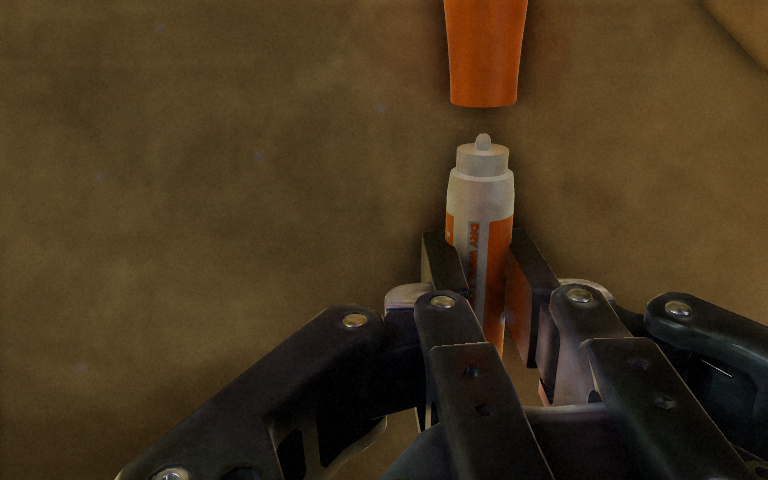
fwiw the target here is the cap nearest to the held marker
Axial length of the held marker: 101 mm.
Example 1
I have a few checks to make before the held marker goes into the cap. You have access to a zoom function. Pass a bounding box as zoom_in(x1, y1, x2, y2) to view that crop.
zoom_in(390, 20, 670, 300)
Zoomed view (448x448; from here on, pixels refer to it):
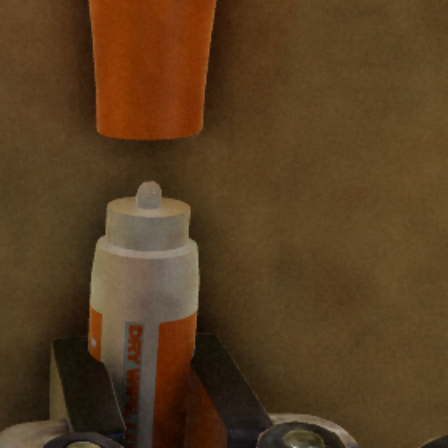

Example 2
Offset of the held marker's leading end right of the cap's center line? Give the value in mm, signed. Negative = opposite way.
+0.3

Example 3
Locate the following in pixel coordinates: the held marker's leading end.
(150, 181)

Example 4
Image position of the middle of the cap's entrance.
(149, 129)

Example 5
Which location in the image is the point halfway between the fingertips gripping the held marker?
(129, 385)

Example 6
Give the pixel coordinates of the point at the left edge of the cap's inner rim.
(101, 129)

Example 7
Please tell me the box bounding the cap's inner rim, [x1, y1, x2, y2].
[102, 120, 197, 138]

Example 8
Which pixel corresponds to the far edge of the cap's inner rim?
(149, 120)

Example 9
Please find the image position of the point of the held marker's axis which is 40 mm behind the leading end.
(136, 414)

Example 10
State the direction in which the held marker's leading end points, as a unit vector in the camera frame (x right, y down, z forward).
[-0.01, -0.92, -0.40]

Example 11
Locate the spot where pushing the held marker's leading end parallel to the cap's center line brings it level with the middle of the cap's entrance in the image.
(151, 127)

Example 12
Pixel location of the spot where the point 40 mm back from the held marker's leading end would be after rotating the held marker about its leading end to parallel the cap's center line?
(144, 413)

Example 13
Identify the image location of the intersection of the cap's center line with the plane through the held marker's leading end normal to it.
(147, 183)
